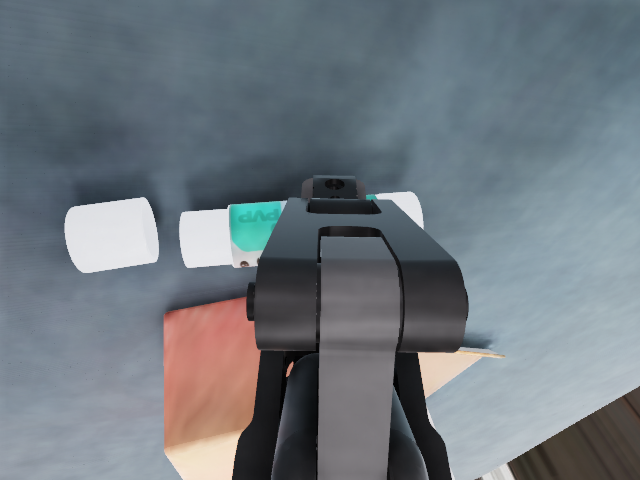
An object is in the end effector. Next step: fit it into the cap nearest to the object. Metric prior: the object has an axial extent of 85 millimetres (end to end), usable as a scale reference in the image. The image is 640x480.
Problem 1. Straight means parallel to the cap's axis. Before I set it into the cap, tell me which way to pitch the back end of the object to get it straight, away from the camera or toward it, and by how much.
Away from the camera by 4°
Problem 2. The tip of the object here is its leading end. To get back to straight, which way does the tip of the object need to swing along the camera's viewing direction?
Toward the camera
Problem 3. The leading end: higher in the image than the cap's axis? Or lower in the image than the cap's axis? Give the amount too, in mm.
Lower, 5.5 mm
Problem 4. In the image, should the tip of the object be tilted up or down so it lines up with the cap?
down
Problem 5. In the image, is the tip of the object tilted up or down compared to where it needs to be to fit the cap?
up
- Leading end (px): x=185, y=239
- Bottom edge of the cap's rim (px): x=155, y=257
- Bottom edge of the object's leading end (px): x=188, y=267
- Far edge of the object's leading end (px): x=191, y=238
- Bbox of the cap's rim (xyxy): [141, 201, 157, 257]
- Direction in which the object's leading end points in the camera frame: [-0.99, 0.08, -0.11]
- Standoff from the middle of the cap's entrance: 11.8 mm
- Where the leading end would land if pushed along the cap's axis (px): x=151, y=245
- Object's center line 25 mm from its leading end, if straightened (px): x=255, y=229
